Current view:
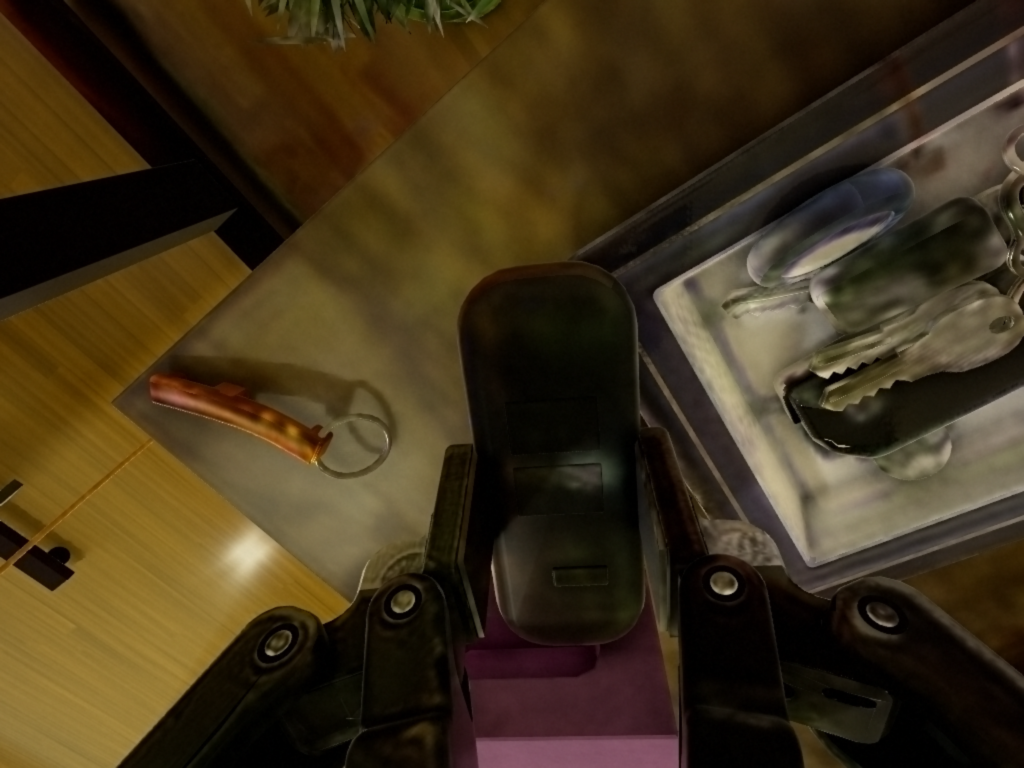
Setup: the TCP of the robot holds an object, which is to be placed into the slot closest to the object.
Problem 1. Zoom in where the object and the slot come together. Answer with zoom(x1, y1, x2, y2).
zoom(280, 130, 870, 720)
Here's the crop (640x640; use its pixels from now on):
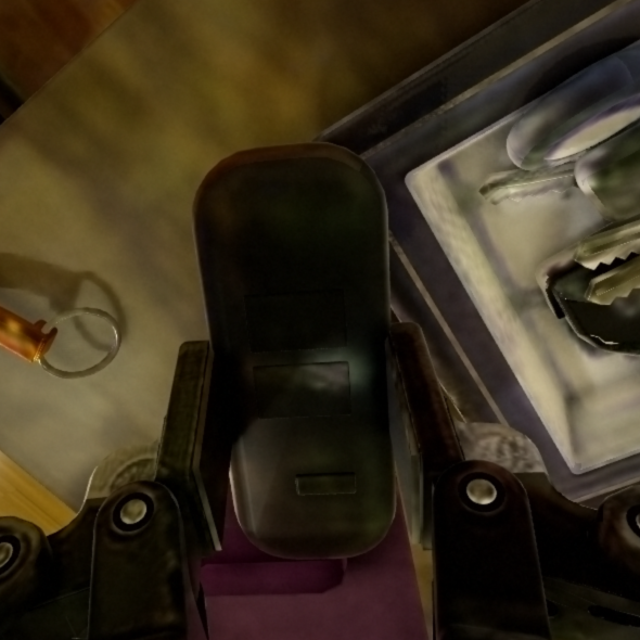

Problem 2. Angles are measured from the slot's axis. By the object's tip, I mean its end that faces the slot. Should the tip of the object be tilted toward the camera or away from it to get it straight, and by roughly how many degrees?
Away from the camera, 6°

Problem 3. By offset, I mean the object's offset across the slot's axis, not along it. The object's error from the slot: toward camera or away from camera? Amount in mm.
Toward camera, 1.3 mm.

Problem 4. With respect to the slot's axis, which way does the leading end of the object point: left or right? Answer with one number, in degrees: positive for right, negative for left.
-1

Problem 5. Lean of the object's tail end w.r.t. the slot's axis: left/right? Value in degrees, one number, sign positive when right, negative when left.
1

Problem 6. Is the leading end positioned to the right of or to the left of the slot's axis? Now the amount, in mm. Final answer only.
right, 14.5 mm

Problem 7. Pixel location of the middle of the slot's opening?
[258, 558]

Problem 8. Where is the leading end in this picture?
[318, 547]

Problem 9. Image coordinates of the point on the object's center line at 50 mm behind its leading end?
[301, 360]

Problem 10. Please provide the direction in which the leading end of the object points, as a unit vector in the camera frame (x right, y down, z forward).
[0.11, 0.93, 0.36]

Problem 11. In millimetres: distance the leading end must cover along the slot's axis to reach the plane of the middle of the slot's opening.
2.4 mm

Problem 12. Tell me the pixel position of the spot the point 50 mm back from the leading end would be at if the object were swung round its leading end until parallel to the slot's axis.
[298, 375]

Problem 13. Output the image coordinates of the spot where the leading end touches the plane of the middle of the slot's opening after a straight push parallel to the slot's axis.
[319, 554]

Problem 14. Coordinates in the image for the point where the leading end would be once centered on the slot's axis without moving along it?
[256, 552]

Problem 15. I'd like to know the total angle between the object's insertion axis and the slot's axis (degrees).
6°
